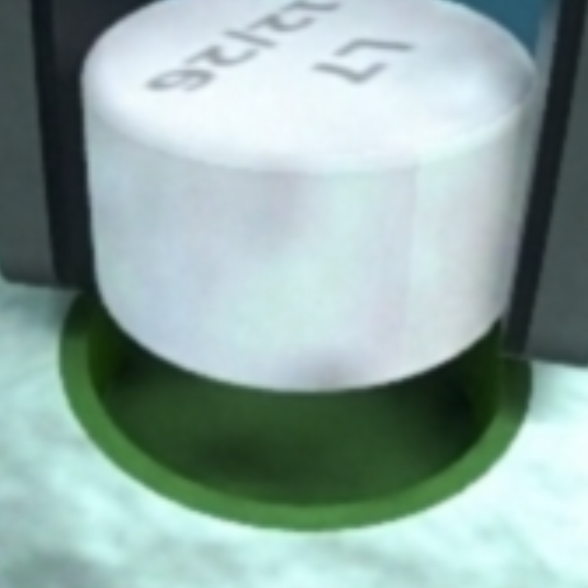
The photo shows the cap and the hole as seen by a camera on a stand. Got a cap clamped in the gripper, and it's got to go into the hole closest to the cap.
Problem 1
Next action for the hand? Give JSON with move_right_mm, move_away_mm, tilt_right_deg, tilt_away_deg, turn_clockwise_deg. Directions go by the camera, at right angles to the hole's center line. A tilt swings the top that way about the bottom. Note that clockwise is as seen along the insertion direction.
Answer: {"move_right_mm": 0.1, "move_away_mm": -0.4, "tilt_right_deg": 4, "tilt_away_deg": -3, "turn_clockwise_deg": 0}
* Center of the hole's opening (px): x=298, y=339
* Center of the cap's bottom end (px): x=304, y=255
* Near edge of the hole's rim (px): x=283, y=505
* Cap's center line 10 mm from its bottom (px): x=306, y=140
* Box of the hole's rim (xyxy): [87, 217, 504, 506]
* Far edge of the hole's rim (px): x=309, y=218
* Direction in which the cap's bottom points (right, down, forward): [-0.02, 0.80, 0.60]
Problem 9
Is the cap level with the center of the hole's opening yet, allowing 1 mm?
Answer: No
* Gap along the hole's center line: 8 mm
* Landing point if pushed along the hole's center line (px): x=297, y=336
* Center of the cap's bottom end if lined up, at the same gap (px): x=305, y=258
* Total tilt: 4.9°
